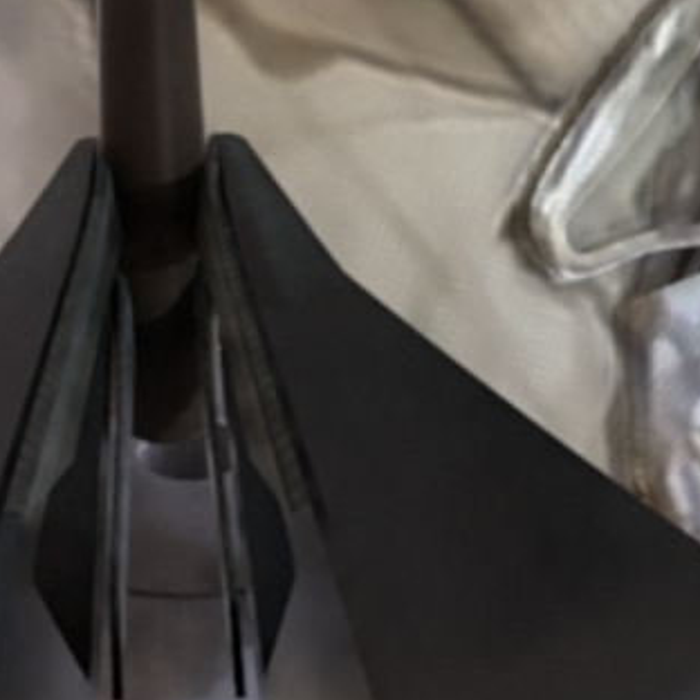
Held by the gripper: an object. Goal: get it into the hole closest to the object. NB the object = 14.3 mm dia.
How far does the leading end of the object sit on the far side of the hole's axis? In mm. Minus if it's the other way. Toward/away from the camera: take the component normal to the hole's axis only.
-2
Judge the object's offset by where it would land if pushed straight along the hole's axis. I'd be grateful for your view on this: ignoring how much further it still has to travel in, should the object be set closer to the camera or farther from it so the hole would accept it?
farther
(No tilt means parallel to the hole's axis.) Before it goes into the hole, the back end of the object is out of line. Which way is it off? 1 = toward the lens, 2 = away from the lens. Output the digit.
1
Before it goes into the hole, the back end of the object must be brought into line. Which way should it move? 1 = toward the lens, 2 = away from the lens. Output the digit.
2
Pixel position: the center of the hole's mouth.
(191, 448)
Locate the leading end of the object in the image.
(165, 412)
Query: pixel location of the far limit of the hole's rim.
(189, 419)
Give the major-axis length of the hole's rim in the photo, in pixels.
109 px
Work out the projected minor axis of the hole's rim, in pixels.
62 px
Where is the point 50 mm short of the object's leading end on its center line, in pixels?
(149, 85)
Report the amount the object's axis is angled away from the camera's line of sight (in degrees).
43 degrees
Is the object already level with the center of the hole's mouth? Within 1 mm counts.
No
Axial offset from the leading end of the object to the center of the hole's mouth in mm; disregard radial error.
8 mm
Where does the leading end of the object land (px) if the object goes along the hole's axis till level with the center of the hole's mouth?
(167, 459)
